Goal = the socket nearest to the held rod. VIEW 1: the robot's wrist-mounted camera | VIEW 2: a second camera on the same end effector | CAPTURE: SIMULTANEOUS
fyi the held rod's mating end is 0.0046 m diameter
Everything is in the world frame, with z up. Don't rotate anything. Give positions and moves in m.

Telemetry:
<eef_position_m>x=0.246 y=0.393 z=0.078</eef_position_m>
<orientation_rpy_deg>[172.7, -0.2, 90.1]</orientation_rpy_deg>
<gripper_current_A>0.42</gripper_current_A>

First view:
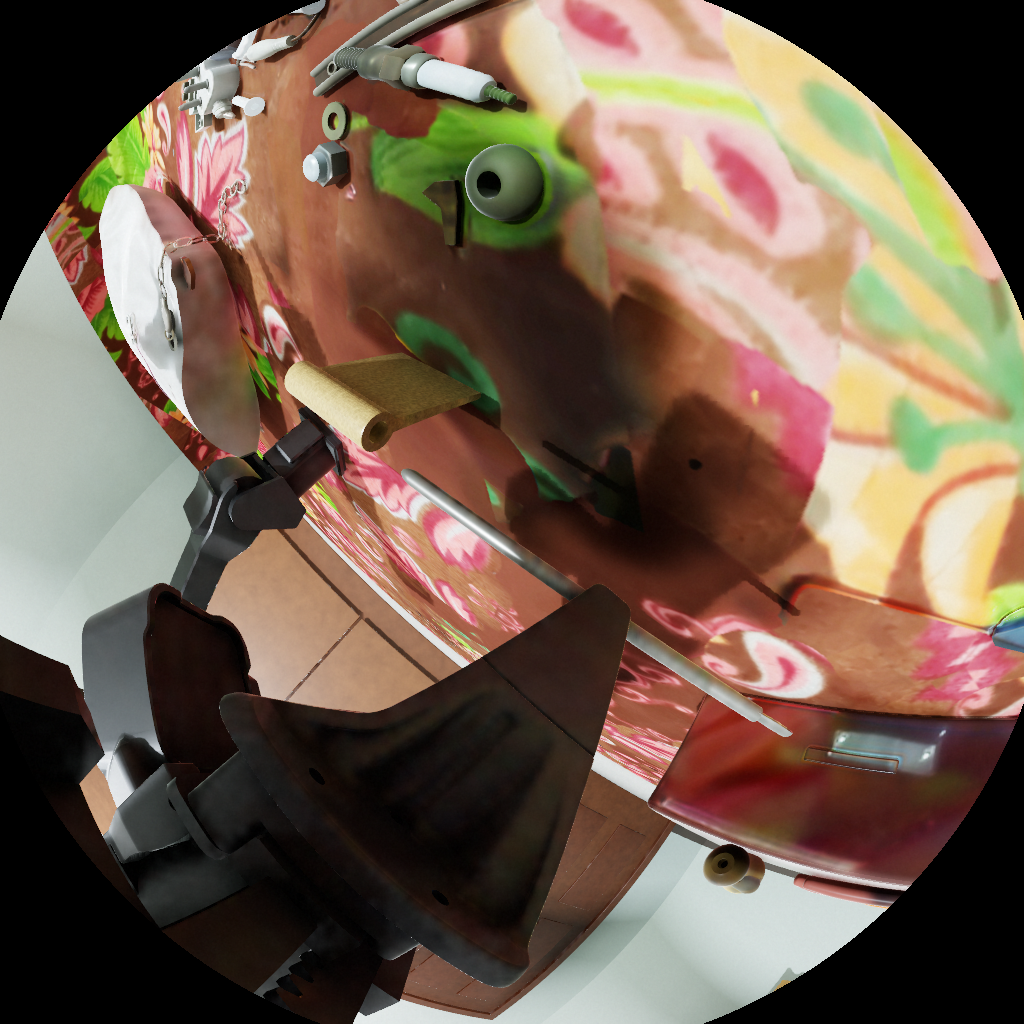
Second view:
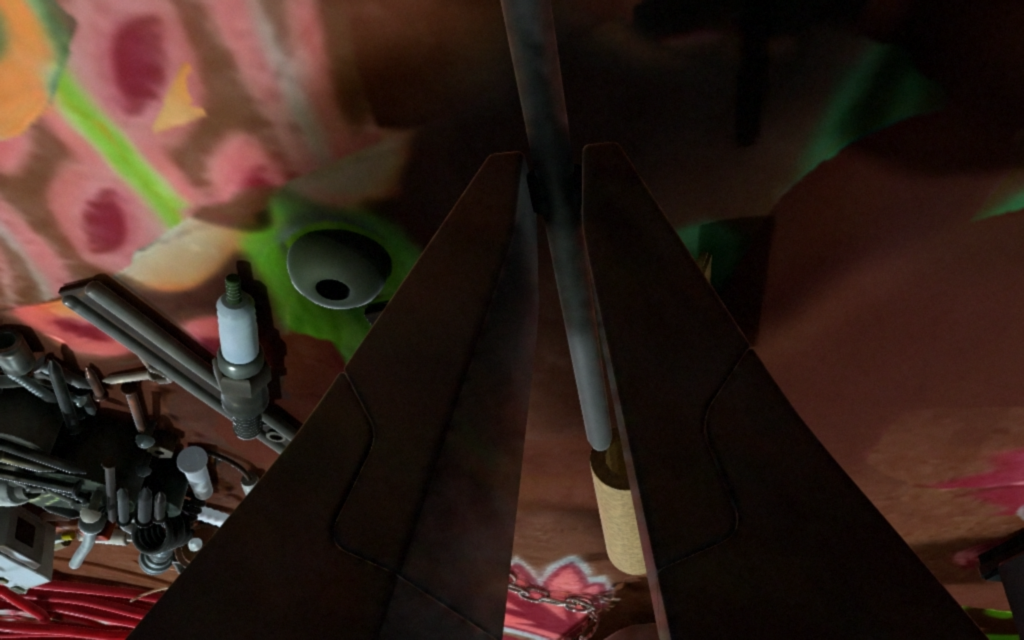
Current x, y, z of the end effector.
x=0.246 y=0.393 z=0.078
